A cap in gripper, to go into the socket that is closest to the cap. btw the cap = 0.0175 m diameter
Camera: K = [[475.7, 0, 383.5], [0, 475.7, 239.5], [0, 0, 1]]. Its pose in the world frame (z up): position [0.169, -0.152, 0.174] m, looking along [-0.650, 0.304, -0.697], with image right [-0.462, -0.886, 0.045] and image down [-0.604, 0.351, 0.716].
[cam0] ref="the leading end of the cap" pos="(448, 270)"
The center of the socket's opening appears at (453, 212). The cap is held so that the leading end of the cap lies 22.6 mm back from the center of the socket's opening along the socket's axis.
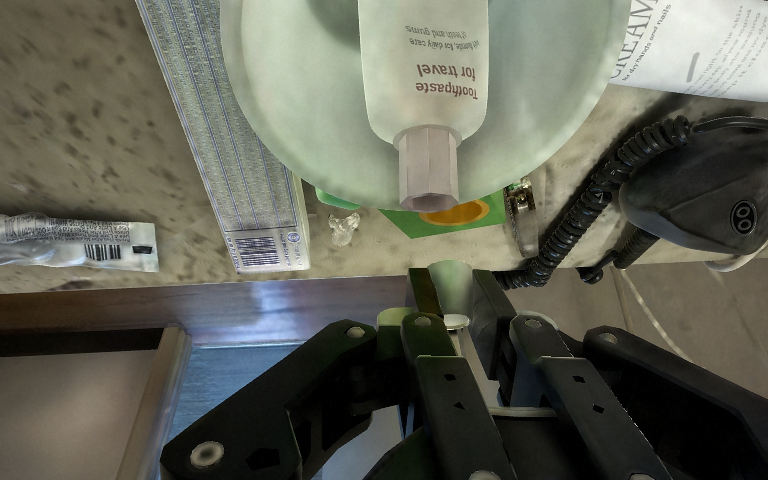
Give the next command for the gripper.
Tilt the cap's back end 12° away from the camera, pivoting on its leading end. Move the cap 3.4 mm right. Then guide it straight in.
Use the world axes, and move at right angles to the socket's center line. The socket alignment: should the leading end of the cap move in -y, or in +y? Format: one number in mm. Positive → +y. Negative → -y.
-3.3
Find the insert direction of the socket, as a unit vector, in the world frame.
[0.33, -0.21, -0.92]
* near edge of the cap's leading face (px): (447, 258)
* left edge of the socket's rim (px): (425, 214)
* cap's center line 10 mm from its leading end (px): (449, 296)
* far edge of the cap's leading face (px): (449, 282)
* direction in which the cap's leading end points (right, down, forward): [0.01, -0.84, 0.55]
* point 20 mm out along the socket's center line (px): (457, 263)
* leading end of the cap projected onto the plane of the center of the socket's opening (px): (444, 213)
